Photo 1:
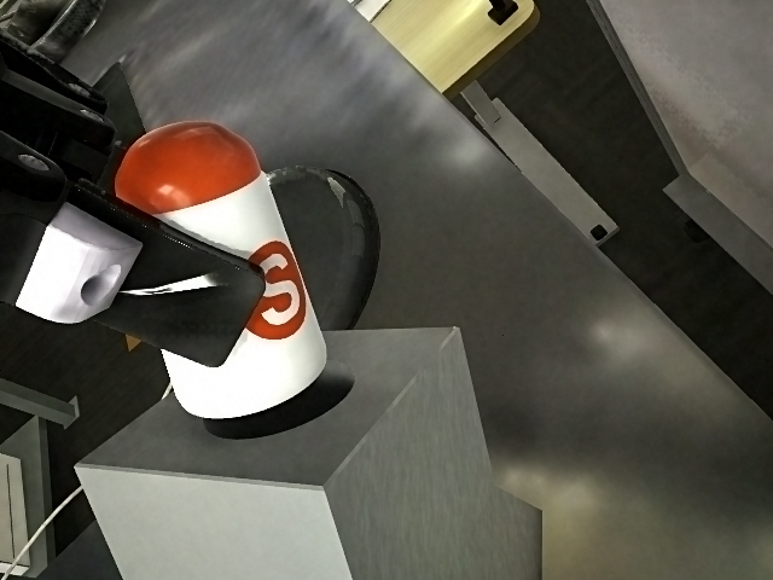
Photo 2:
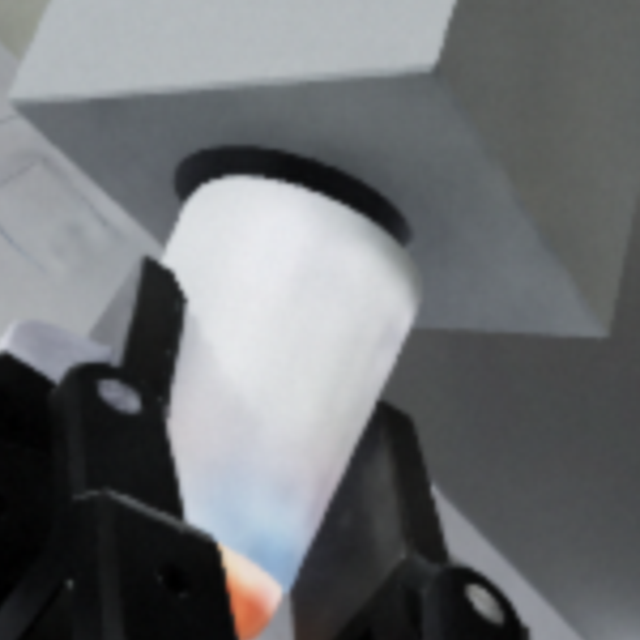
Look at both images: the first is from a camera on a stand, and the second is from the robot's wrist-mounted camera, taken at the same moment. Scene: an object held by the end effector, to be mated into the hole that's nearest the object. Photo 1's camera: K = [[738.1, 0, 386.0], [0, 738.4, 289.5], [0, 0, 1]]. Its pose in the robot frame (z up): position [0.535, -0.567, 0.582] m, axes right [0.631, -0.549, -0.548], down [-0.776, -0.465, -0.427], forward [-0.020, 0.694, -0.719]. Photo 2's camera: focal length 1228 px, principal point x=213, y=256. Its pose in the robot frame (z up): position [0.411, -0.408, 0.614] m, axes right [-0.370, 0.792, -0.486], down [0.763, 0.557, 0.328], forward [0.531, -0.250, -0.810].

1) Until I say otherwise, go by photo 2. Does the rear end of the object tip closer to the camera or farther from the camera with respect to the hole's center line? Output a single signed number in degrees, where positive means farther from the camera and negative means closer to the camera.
-1

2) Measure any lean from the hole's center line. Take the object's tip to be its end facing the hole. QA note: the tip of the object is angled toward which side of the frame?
Right

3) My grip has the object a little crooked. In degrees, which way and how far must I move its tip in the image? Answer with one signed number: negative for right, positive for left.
5°

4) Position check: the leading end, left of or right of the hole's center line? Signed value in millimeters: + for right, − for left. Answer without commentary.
3.2

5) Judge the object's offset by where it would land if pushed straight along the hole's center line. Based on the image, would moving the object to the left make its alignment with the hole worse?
No

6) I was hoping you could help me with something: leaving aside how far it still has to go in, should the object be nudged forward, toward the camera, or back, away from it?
back

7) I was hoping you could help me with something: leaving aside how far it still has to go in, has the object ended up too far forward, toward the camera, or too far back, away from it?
forward
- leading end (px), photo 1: x=254, y=375
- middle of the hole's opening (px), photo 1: x=279, y=395
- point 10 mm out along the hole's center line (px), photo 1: x=267, y=357
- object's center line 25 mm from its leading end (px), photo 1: x=221, y=277
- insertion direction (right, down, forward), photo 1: [0.24, 0.92, 0.32]
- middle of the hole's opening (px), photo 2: x=291, y=215
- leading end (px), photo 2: x=304, y=248
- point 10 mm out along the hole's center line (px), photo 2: x=271, y=276
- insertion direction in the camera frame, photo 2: [0.31, -0.87, 0.39]
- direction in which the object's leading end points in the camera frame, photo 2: [0.39, -0.83, 0.40]
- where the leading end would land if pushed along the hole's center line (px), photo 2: x=316, y=212
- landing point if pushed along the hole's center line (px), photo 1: x=261, y=397
